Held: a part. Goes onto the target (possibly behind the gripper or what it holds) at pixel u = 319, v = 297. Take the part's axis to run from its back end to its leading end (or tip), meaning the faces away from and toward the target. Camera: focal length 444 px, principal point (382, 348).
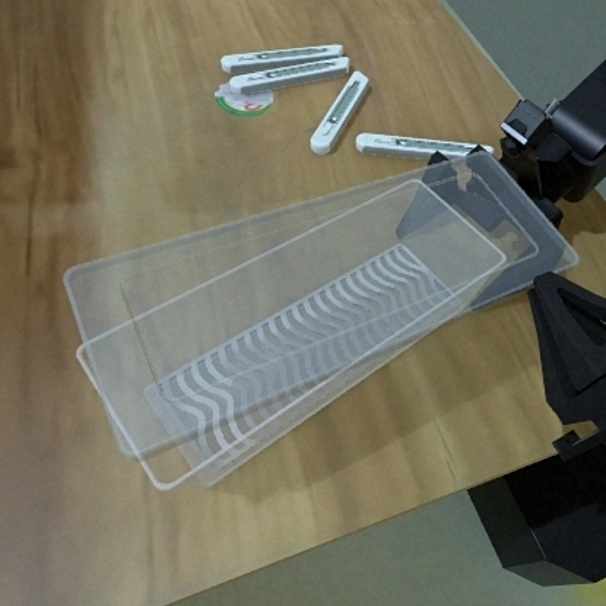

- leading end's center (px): (351, 273)
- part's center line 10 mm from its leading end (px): (352, 263)
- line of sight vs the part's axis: 37.3°
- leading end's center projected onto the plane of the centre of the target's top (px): (348, 309)
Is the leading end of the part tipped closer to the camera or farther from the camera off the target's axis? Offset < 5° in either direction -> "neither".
neither
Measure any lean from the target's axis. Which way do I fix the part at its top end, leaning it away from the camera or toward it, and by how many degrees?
Away from the camera, 2.1°
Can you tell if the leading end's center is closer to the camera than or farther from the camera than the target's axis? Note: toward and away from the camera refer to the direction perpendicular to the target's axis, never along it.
closer
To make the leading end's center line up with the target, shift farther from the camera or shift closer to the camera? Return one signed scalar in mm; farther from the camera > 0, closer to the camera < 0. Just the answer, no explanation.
8.5
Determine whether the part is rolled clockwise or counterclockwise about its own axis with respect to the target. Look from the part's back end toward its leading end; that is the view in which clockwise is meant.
clockwise
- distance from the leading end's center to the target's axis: 21.9 mm
